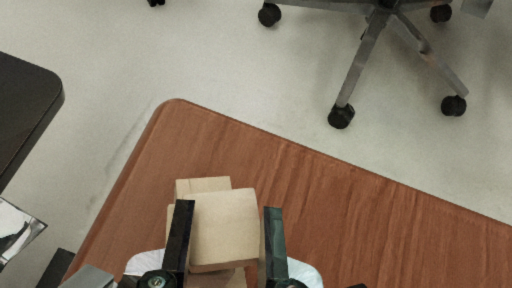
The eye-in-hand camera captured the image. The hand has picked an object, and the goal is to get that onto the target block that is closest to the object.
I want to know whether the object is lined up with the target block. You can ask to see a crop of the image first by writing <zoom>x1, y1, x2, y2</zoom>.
<zoom>100, 68, 320, 288</zoom>
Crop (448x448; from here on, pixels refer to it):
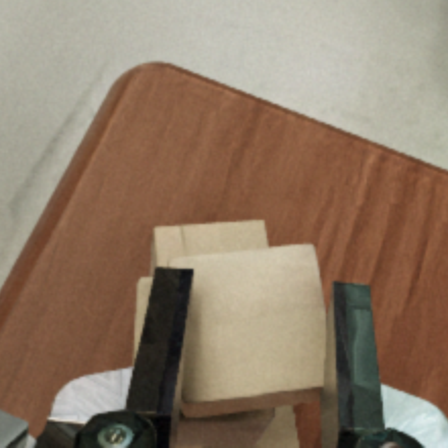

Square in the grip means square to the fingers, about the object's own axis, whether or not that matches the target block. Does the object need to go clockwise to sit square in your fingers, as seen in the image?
Yes

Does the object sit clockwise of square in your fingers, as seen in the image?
No

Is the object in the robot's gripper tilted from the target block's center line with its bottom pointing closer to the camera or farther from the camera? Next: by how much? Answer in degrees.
3 deg farther
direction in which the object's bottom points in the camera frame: [-0.11, 0.46, 0.88]

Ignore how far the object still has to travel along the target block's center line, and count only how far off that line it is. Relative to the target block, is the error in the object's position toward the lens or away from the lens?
Away from the lens

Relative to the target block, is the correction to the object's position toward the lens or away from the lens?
Toward the lens

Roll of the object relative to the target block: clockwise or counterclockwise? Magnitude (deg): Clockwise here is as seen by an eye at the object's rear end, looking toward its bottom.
7 deg counterclockwise

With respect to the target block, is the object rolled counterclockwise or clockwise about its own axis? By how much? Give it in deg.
7 deg counterclockwise
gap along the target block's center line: 4.7 mm
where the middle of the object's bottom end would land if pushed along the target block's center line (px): (244, 346)
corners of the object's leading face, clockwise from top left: (168, 281), (307, 265), (329, 400), (181, 421)
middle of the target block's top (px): (205, 345)
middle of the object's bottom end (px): (247, 339)

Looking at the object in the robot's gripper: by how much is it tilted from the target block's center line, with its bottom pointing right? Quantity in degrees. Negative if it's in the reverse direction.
4

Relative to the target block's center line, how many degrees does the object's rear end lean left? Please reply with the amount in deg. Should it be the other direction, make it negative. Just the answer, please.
4
